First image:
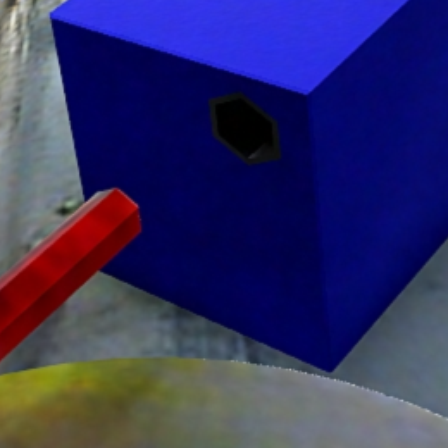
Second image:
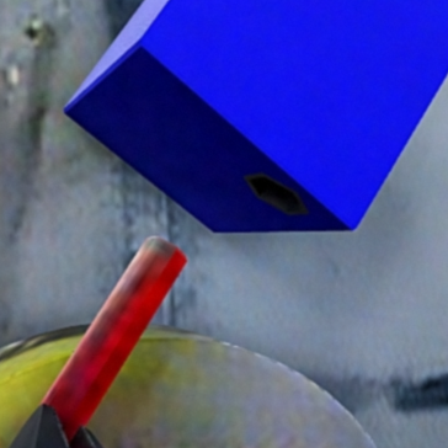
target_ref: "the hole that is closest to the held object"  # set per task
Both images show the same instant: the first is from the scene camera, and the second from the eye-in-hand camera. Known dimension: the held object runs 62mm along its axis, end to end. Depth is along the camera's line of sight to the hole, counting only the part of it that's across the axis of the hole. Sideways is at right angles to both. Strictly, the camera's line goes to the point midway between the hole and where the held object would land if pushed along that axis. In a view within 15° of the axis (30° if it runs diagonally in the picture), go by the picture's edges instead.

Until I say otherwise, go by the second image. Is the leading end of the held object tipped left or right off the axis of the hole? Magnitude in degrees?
Left, 1 degree
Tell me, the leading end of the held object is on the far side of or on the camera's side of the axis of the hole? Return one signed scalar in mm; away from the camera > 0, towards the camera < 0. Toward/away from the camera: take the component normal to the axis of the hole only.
2
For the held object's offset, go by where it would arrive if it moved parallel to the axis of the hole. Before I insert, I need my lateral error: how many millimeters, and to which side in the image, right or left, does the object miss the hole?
9 mm, left
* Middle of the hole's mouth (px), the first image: (244, 129)
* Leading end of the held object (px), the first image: (122, 208)
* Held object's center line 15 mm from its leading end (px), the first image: (42, 280)
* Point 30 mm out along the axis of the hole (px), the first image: (88, 273)
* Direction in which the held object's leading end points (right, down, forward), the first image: [0.66, -0.48, 0.58]
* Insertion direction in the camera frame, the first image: [0.67, -0.49, 0.56]
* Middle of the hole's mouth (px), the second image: (275, 194)
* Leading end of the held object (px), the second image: (168, 246)
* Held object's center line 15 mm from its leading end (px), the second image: (113, 333)
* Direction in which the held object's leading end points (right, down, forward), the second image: [0.53, -0.82, 0.21]
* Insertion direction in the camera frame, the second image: [0.55, -0.81, 0.20]
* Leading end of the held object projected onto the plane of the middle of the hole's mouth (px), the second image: (222, 165)
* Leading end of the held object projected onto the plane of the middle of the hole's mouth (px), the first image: (195, 143)
